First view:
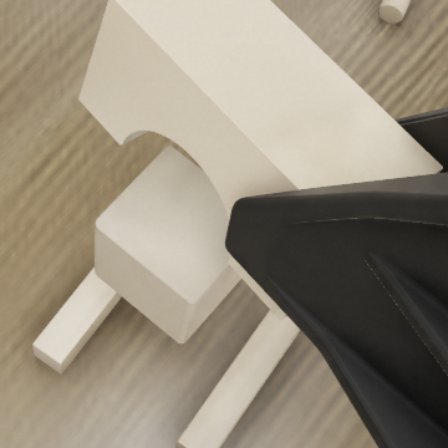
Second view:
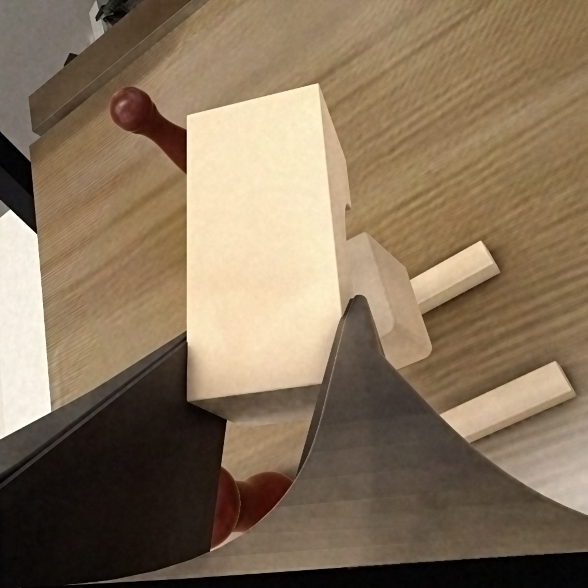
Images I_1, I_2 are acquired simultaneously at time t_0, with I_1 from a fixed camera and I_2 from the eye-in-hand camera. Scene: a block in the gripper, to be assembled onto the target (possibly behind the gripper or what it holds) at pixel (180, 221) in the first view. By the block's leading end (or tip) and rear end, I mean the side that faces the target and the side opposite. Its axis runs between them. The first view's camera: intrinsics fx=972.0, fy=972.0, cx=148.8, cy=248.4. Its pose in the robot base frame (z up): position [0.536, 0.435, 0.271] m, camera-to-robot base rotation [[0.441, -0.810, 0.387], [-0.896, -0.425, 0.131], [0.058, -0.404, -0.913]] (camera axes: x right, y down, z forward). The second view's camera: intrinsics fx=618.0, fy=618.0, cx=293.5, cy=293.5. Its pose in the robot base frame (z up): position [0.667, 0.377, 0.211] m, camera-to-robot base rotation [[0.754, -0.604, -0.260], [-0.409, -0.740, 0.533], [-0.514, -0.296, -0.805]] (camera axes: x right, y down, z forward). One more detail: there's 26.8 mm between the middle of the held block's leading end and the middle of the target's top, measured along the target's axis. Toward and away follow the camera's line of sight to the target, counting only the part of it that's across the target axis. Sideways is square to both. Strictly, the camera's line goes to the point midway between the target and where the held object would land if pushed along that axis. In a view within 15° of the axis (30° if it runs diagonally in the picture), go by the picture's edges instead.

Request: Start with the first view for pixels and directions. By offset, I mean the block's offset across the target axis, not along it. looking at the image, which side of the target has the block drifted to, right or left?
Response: right
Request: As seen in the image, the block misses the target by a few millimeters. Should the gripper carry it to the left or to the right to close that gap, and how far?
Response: To the left, 7 mm
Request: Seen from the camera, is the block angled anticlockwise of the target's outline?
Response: No
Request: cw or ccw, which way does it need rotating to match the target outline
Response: ccw
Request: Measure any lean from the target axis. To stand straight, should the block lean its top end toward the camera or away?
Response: toward
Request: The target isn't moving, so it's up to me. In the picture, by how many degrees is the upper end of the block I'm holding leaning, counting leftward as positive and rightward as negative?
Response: -9.2°
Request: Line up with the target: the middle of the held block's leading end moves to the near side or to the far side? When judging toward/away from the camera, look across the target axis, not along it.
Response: Far side
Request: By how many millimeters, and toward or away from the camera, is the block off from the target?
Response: 1 mm toward the camera.
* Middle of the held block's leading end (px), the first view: (224, 176)
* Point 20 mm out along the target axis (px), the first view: (189, 180)
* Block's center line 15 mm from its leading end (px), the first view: (249, 129)
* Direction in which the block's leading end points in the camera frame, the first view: [-0.26, 0.54, 0.80]
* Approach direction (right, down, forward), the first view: [-0.06, 0.40, 0.91]
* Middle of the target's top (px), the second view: (335, 299)
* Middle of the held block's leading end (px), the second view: (297, 285)
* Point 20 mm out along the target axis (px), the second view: (297, 275)
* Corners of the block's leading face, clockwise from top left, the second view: (234, 183), (346, 160), (375, 412), (243, 427)
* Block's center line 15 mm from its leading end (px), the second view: (278, 259)
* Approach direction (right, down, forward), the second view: [0.51, 0.30, 0.81]
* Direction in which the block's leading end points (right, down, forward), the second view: [0.27, 0.35, 0.90]
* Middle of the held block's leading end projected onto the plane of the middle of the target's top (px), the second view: (349, 316)
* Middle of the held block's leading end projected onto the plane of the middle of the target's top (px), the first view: (209, 231)
